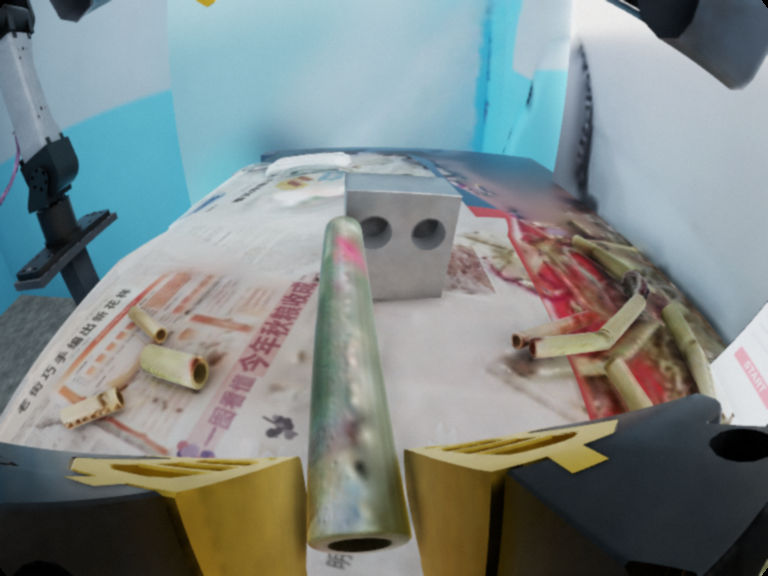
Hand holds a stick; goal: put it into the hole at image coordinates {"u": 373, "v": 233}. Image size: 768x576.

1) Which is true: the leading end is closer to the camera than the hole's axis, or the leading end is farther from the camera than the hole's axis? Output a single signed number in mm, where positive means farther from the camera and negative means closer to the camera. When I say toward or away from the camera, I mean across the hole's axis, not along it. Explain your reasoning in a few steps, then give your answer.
Leading end at x=343, y=232, hole at x=373, y=233
Gap along the axis ≈ 15.4 mm
Pushed straight in, it lands at x=342, y=222
Its miss has a component of 15.3 px closer to the camera
Scale that way ≈ 1.42 px/mm
Offset = 15.3 / 1.42 = 10.8 mm
Final answer: -10.8
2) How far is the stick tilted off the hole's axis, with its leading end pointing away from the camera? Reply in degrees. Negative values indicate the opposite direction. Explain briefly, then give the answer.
If it were straight, the stick would be seen about 25° from end-on
It's seen about 22° from end-on
Its rear end leans 25 - 22 = 3° closer to the camera, so its leading end points farther from the camera
Final answer: +3
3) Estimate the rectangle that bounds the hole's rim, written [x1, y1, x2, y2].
[355, 216, 392, 249]
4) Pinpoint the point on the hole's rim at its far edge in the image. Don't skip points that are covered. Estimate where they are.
x=375, y=249
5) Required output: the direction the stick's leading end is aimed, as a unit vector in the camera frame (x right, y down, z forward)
[-0.12, -0.53, 0.84]
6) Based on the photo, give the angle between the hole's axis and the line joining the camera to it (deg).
26
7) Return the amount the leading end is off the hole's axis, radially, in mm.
21.5
